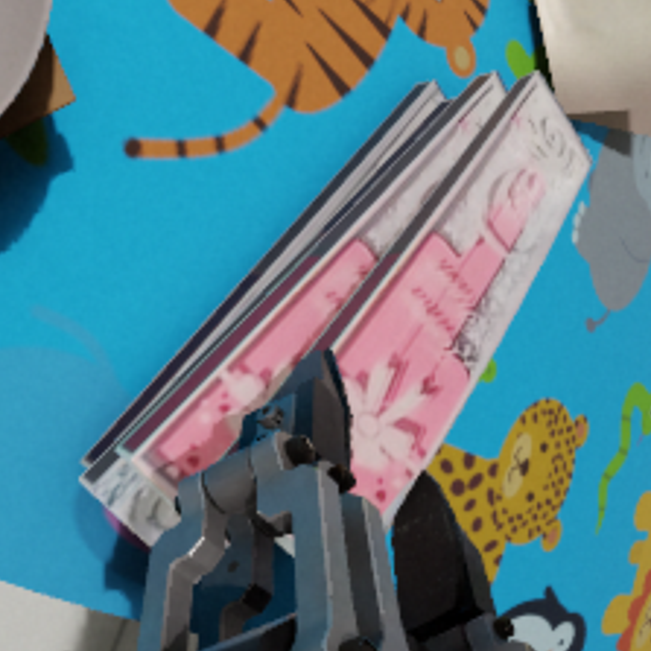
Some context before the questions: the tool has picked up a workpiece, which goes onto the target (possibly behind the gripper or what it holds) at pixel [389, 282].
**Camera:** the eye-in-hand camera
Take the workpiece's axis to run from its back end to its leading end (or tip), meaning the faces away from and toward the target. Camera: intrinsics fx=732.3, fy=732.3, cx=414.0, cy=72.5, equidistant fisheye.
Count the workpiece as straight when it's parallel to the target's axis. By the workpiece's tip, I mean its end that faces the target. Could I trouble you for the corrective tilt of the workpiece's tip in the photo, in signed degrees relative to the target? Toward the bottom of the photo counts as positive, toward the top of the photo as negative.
-10°
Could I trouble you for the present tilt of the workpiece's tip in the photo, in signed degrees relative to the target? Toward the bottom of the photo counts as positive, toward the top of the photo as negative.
+10°
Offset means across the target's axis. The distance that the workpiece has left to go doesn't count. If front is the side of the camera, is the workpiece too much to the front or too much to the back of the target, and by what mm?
Too much to the back, 9.9 mm.
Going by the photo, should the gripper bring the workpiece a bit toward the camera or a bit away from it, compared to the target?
A bit toward the camera, 9.9 mm.
